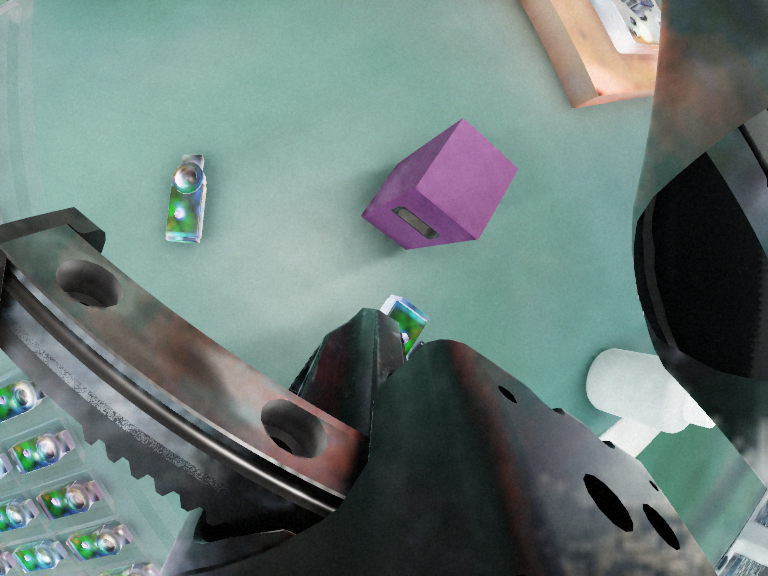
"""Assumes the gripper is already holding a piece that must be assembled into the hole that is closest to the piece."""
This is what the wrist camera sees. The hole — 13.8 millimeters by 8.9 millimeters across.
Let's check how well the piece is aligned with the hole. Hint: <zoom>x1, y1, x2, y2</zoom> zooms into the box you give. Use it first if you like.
<zoom>340, 190, 540, 390</zoom>
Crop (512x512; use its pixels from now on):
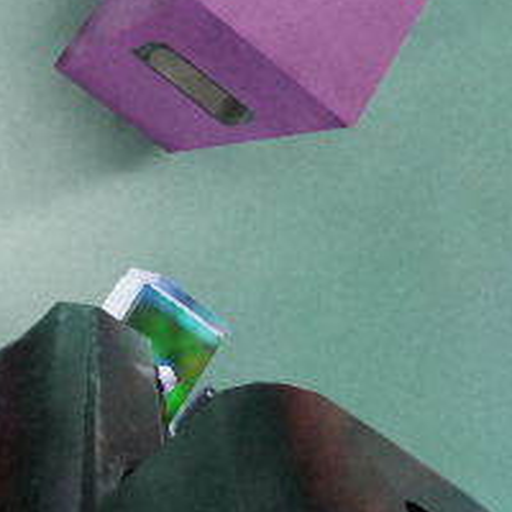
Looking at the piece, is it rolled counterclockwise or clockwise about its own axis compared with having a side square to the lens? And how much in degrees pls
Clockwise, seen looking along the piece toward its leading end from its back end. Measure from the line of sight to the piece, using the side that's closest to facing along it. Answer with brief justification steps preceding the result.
Across its leading end, its midline runs from (142, 268) to (219, 325)
Square to the camera, that would run from (137, 268) to (226, 326)
So it's rolled about 27° clockwise
Answer: clockwise, 27°
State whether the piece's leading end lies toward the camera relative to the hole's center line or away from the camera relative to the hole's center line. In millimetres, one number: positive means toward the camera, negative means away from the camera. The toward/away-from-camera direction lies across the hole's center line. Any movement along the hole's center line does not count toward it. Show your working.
Leading end at (181, 297), hole at (194, 84)
Gap along the axis ≈ 24.2 mm
Pushed straight in, it lands at (284, 129)
Its miss has a component of 9.9 px toward the camera
Scale that way ≈ 2.7 px/mm
Offset = 9.9 / 2.7 = 3.7 mm
Answer: 3.7
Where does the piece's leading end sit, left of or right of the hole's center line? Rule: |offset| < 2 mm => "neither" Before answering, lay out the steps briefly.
Leading end at (181, 297), hole at (194, 84)
Gap along the axis ≈ 24.2 mm
Pushed straight in, it lands at (284, 129)
Its miss has a component of 100.4 px right
Scale that way ≈ 8.1 px/mm
Offset = 100.4 / 8.1 = 12.4 mm
Answer: right
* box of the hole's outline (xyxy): [142, 49, 245, 118]
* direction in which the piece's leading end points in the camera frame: [0.54, -0.83, 0.15]
